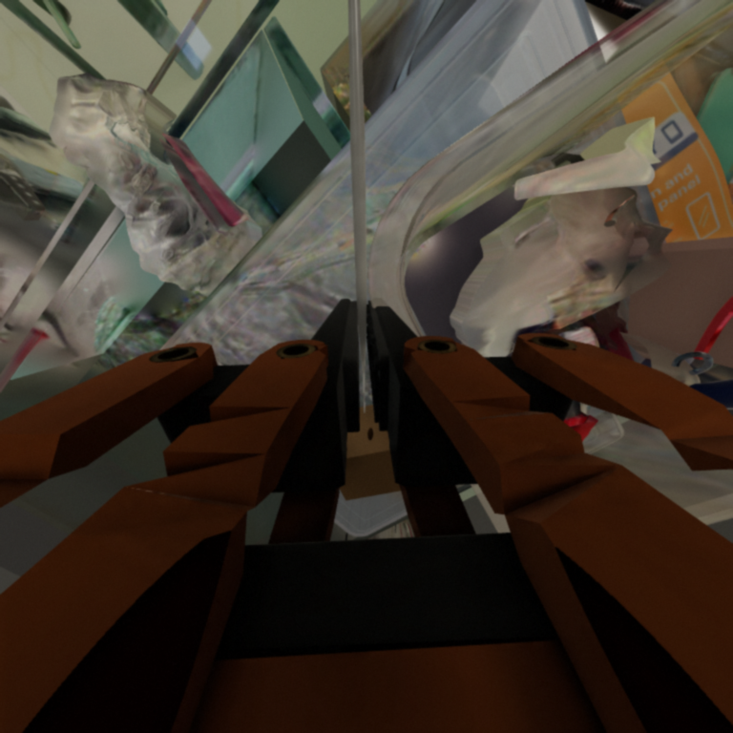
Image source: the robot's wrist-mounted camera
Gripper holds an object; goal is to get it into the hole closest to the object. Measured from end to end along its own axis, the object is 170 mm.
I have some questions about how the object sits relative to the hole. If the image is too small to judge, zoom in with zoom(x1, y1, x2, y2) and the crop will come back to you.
zoom(320, 340, 420, 440)
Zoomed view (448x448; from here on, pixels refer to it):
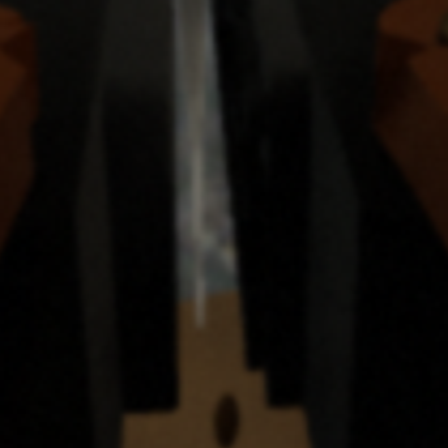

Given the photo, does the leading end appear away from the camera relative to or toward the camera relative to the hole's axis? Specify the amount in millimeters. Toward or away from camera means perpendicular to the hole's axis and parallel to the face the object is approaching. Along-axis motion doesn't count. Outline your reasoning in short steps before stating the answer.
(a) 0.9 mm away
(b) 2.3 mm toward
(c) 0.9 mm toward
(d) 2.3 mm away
Leading end at (200, 330), hole at (226, 421)
Gap along the axis ≈ 15.2 mm
Pushed straight in, it lands at (225, 407)
Its miss has a component of 13.3 px away from the camera
Scale that way ≈ 5.7 px/mm
Offset = 13.3 / 5.7 = 2.3 mm
Answer: d

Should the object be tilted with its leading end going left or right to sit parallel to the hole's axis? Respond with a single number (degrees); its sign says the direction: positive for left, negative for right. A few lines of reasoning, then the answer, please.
Leading end at (200, 330)
30 mm back along its center line: (195, 143)
If it were straight, that would be at (140, 146)
The difference has a component of 53.3 px right
At about 8.83 px/mm, that's 53.3 / 8.83 = 6.0 mm
Its tail end leans asin(6.0 / 30) = 12° that way, so its leading end points left
Answer: -12

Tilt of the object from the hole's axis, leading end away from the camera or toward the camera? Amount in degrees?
away, 4 degrees

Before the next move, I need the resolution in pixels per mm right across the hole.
7.4

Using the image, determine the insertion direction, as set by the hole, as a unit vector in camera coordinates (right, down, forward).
[0.22, 0.81, 0.55]
